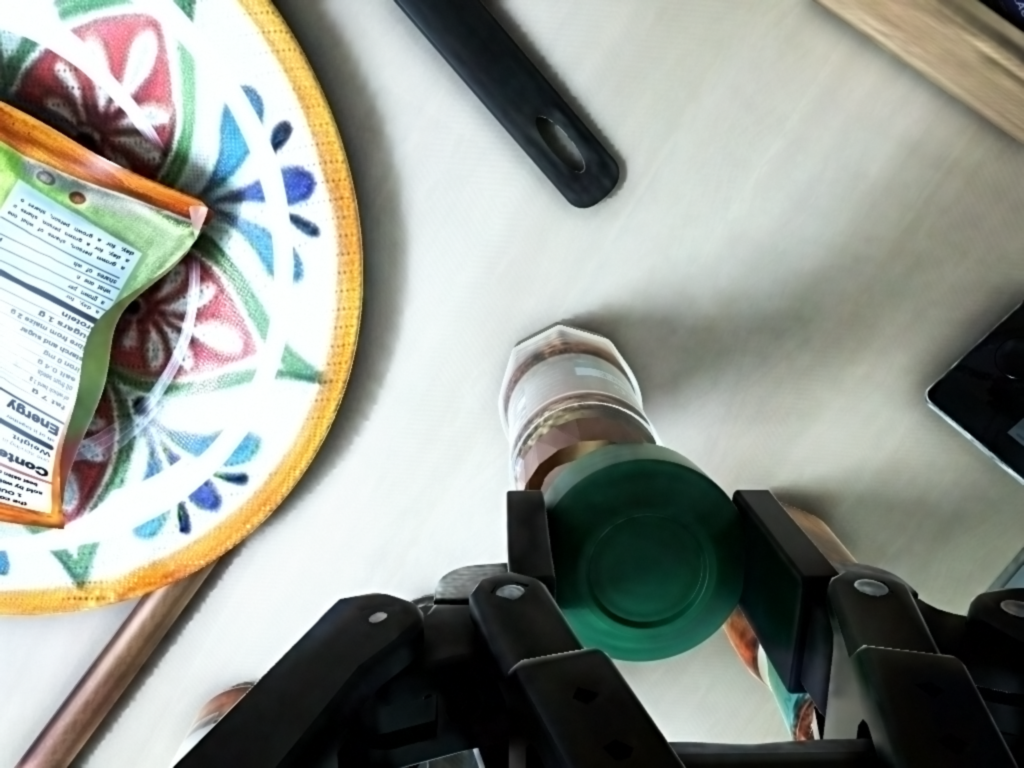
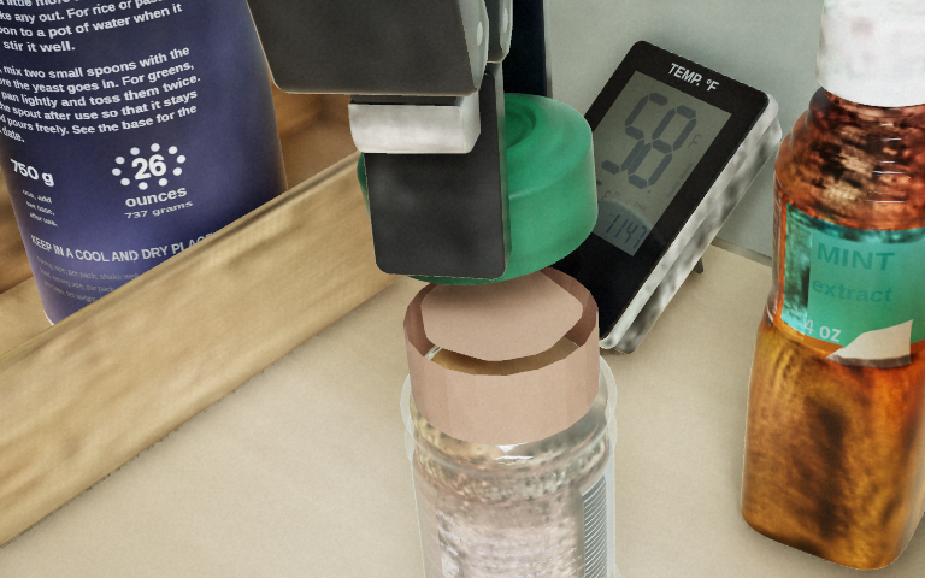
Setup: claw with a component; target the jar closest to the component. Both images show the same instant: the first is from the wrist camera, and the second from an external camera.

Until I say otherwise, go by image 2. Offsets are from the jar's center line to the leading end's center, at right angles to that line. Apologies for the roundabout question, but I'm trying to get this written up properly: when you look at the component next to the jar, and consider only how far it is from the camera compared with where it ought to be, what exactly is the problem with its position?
It's too far from the camera
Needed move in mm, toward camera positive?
5.9 mm
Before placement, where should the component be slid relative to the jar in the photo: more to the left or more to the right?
It should be slid more to the right.
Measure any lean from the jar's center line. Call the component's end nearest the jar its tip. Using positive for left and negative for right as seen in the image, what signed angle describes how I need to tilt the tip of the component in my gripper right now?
5°
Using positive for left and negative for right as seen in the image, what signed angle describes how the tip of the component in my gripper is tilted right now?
-5°
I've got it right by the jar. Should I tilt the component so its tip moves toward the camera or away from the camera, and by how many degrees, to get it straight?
Tip away from the camera, 2°
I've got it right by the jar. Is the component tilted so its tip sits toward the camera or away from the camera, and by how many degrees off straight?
Tip toward the camera, 2°
